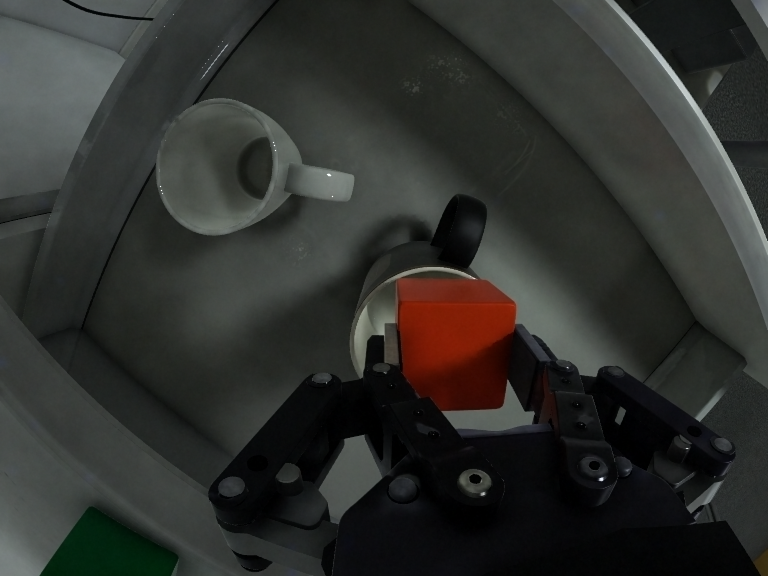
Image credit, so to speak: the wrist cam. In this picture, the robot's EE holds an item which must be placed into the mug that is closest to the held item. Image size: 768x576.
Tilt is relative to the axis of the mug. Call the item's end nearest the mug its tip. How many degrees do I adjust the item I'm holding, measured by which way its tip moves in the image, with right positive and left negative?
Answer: 2°
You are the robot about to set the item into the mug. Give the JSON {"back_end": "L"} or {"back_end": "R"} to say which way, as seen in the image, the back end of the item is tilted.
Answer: {"back_end": "R"}
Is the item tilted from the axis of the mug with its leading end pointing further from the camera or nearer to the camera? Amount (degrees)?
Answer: 4° further
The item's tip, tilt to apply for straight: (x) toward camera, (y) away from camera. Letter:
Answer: x
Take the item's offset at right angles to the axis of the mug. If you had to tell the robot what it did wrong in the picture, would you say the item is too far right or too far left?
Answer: I'd say it's too far right.
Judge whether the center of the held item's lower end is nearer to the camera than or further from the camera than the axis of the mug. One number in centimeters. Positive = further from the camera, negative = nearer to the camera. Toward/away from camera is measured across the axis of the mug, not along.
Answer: -1.26
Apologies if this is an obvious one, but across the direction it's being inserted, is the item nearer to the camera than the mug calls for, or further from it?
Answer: nearer
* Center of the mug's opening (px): x=430, y=346
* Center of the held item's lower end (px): x=440, y=324
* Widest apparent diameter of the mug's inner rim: 152 px
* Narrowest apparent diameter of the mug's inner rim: 136 px
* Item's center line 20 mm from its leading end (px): x=445, y=336
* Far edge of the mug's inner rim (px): x=447, y=406
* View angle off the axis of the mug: 26°
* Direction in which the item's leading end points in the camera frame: [0.00, -0.22, 0.98]
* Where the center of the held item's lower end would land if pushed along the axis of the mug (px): x=439, y=321
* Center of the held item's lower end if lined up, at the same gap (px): x=431, y=348
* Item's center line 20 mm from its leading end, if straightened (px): x=445, y=339
